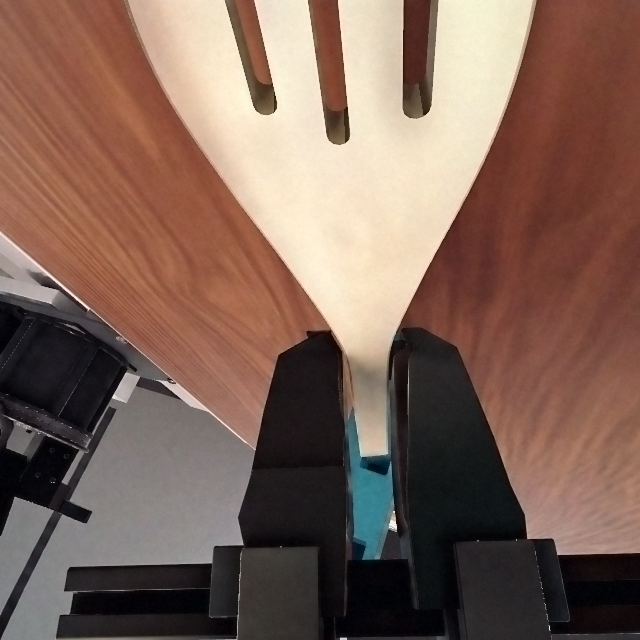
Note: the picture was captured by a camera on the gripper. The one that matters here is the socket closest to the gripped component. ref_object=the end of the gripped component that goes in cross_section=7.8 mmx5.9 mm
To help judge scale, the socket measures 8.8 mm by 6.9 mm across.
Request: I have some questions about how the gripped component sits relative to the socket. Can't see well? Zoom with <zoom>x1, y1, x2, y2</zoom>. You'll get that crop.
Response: <zoom>330, 400, 430, 500</zoom>
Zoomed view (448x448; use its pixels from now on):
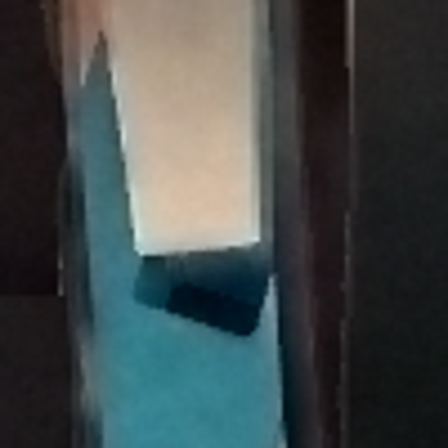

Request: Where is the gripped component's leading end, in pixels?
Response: (194, 209)

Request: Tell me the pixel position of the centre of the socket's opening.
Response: (205, 272)

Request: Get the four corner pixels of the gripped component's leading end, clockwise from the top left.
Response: (132, 168), (250, 163), (257, 251), (137, 257)

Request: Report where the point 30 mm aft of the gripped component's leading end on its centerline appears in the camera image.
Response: (176, 47)

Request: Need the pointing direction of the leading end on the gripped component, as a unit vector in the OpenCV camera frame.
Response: [0.12, 0.49, 0.87]

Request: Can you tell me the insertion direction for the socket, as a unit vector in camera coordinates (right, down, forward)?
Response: [0.13, 0.45, 0.88]

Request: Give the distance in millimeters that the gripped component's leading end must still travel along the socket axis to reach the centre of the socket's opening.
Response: Can't tell exactly when looking along the axis: about 4 to 22 mm. A look from the side would help.

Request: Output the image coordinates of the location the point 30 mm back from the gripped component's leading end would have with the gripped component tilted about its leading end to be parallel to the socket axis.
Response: (172, 70)

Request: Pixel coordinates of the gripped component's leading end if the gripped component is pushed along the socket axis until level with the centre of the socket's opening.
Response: (203, 271)

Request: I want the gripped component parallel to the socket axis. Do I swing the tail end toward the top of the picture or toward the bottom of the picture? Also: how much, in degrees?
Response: Down, 2°

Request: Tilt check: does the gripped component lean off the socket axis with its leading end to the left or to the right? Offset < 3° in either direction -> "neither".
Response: neither

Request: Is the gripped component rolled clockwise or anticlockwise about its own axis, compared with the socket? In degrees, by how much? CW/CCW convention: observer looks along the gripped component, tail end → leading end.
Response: Anticlockwise, 21°

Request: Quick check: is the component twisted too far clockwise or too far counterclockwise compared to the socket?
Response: counterclockwise
